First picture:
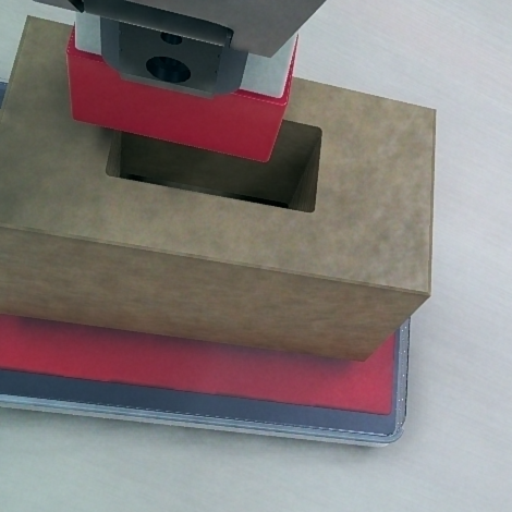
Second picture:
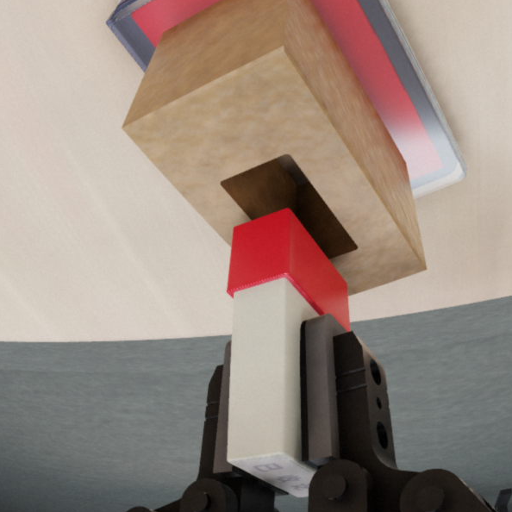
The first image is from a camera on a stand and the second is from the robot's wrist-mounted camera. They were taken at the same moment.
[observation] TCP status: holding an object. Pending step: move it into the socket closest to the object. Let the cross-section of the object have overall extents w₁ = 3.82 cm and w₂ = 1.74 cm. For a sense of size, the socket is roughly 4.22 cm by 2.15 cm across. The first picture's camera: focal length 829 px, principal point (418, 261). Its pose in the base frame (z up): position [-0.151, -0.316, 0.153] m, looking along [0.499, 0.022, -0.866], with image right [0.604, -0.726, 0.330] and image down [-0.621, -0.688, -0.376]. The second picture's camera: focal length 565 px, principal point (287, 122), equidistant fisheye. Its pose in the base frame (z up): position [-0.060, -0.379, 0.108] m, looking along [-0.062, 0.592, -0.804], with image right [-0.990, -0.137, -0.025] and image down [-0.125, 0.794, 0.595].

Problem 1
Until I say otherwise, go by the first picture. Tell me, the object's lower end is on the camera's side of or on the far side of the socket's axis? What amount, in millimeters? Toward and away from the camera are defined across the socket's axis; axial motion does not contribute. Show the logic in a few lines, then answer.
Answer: The first picture: leading end at (180, 106), socket at (220, 150)
The second picture: leading end at (293, 257), socket at (292, 217)
Let g be the gap along the axis, d the offset away from the first picture's camera, and s the offset to the right in the first picture
s ≈ -9.3 mm
In the first picture it looks 6.5 mm out along the axis: 0.51 g + 0.86 d + 0.04 s = 6.5
In the second picture it looks 11.4 mm out along the axis: 0.72 g + 0.33 d - 0.61 s = 11.4
Solving: g = 5.9 mm, d = 4.5 mm
Final answer: Far side, 4.5 mm
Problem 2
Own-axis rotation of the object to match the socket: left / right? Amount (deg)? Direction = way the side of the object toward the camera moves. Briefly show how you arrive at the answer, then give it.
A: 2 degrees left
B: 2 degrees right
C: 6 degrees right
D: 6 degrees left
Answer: Across its leading end, its midline runs from (81, 83) to (274, 127)
Matched to the socket, that would run from (80, 85) to (274, 125)
So it's rolled about 2° left
Final answer: B
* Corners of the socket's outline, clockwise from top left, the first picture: (123, 85), (322, 127), (314, 213), (104, 175)
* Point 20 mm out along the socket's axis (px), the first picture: (233, 97)
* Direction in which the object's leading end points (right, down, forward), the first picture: [-0.32, 0.37, 0.87]
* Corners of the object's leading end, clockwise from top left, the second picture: (231, 226), (288, 206), (348, 283), (296, 299)
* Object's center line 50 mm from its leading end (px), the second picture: (292, 420)
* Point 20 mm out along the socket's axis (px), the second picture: (291, 274)
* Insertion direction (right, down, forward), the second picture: [0.02, -0.59, 0.80]
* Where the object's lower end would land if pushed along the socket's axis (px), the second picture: (293, 242)
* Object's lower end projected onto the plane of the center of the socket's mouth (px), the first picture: (178, 121)
